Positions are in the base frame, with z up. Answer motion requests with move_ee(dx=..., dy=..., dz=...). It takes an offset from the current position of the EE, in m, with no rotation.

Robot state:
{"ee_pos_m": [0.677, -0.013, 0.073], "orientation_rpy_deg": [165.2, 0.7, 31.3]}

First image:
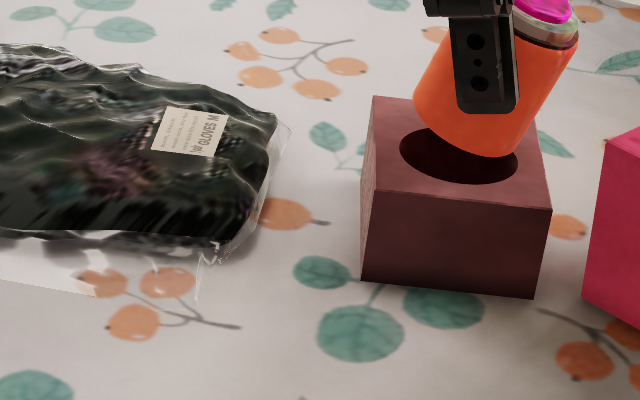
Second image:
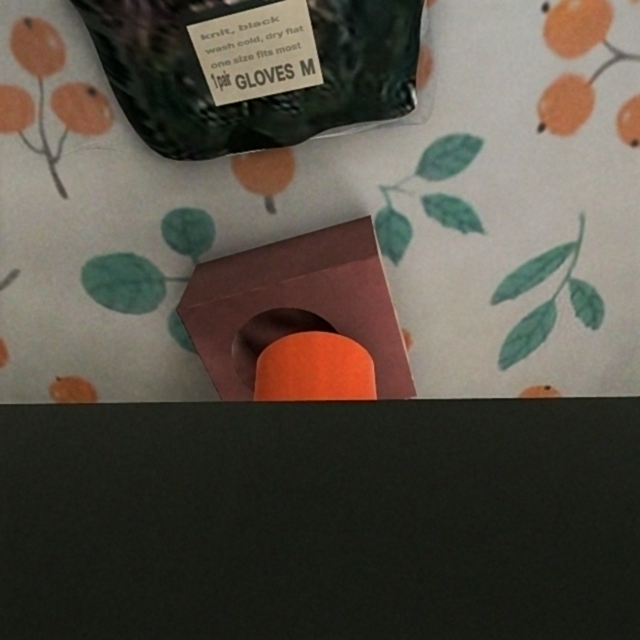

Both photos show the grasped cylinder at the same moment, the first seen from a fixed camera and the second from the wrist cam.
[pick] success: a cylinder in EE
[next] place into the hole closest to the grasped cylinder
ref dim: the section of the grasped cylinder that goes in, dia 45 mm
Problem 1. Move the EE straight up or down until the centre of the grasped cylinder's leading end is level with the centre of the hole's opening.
move_ee(dx=0.000, dy=0.000, dz=-0.009)

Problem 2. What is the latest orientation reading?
[165.2, 0.7, 31.3]
